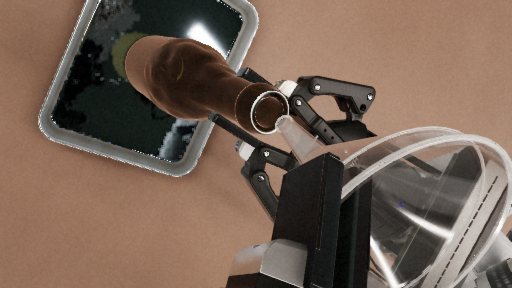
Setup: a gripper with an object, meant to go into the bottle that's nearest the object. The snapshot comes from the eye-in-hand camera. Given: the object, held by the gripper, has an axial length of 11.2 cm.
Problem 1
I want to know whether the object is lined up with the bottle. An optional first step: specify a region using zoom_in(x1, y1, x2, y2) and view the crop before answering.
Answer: zoom_in(250, 80, 350, 180)
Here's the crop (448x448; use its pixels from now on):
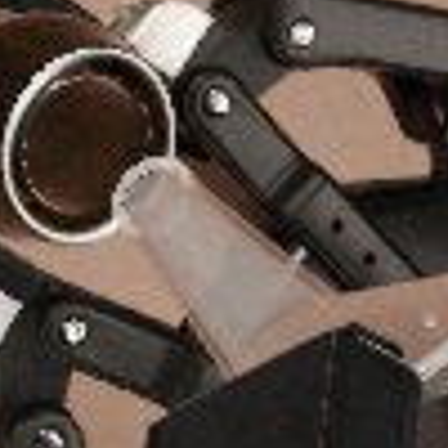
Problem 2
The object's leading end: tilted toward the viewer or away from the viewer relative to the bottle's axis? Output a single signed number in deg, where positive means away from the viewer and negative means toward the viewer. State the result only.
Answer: 3
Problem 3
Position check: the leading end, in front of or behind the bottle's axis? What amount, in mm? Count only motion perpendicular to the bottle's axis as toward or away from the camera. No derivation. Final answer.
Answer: behind, 11 mm
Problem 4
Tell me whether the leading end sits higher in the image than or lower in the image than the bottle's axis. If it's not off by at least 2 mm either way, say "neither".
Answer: lower
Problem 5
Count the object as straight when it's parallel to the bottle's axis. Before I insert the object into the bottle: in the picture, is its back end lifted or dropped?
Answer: Dropped
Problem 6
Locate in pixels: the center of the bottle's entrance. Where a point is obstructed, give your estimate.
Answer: (89, 147)
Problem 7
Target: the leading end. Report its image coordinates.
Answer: (151, 195)
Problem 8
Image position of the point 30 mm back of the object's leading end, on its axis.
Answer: (247, 300)
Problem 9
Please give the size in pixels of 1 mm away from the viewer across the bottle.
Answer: 6.1
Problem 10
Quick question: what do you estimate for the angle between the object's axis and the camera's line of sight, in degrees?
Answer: 36°
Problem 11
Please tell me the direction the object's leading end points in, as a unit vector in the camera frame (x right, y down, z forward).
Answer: [-0.34, -0.48, 0.81]
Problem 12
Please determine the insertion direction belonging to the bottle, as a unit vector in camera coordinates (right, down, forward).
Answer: [-0.48, -0.29, 0.83]
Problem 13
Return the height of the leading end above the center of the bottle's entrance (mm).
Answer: 3 mm
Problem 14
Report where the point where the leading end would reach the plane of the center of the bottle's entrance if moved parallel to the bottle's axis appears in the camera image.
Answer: (140, 191)
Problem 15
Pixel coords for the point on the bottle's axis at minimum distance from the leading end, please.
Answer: (100, 151)
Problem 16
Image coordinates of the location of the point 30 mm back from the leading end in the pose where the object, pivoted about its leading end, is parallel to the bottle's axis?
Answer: (282, 253)
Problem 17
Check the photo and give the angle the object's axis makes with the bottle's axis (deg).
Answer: 14°
